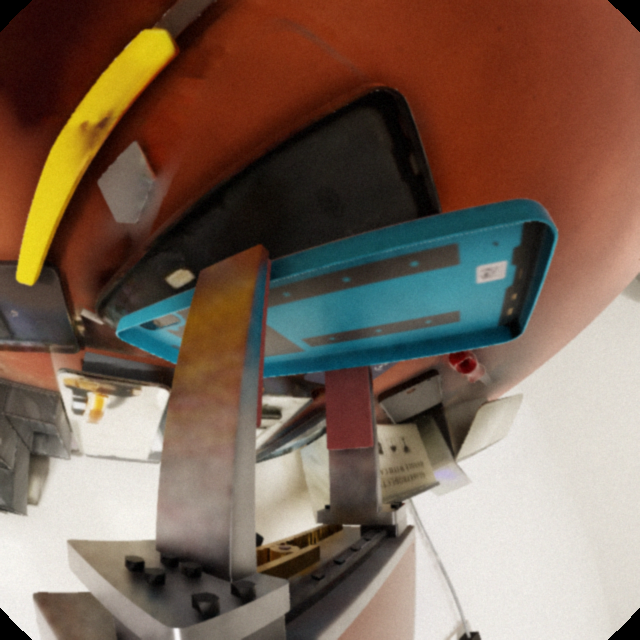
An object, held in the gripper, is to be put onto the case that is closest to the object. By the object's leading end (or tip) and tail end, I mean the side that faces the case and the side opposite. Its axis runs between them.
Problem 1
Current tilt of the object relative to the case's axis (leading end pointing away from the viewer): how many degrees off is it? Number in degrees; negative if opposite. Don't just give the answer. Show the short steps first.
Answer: Leading end at (307, 319)
10 mm back along its center line: (306, 344)
If it were straight, that would be at (314, 340)
The difference has a component of 2.9 px away from the viewer
At about 1.54 px/mm, that's 2.9 / 1.54 = 1.9 mm
Its tail end leans asin(1.9 / 10) = 11° that way, so its leading end points toward the viewer
So: -11

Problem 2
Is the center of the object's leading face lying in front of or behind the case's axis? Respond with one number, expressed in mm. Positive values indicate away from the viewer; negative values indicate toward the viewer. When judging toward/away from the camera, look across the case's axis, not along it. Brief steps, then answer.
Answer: Leading end at (307, 319), case at (262, 261)
Gap along the axis ≈ 33.8 mm
Pushed straight on, it lands at (289, 264)
Its miss has a component of 10.1 px away from the viewer
Scale that way ≈ 1.7 px/mm
Offset = 10.1 / 1.7 = 5.9 mm
So: 5.9

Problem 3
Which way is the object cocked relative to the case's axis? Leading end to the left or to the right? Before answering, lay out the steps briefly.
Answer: Leading end at (307, 319)
10 mm back along its center line: (306, 344)
If it were straight, that would be at (314, 340)
The difference has a component of 8.3 px to the left
At about 2.75 px/mm, that's 8.3 / 2.75 = 3.0 mm
Its tail end leans asin(3.0 / 10) = 17° that way, so its leading end points to the right
So: right

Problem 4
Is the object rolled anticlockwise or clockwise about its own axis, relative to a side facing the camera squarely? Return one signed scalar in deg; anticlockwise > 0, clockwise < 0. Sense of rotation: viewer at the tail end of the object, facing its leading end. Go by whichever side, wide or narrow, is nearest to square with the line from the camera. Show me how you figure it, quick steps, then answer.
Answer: Across its leading end, its midline runs from (173, 347) to (529, 275)
Square to the camera, that would run from (121, 311) to (493, 328)
So it's rolled about 29° anticlockwise
So: 29

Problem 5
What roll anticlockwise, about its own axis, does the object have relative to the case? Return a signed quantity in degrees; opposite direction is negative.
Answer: -1

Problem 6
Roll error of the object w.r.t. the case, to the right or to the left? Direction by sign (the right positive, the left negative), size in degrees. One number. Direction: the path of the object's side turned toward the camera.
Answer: 1
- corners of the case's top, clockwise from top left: (86, 313), (398, 74), (446, 226), (199, 373)
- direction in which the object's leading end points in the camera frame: [0.02, -0.90, 0.45]
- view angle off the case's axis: 39°
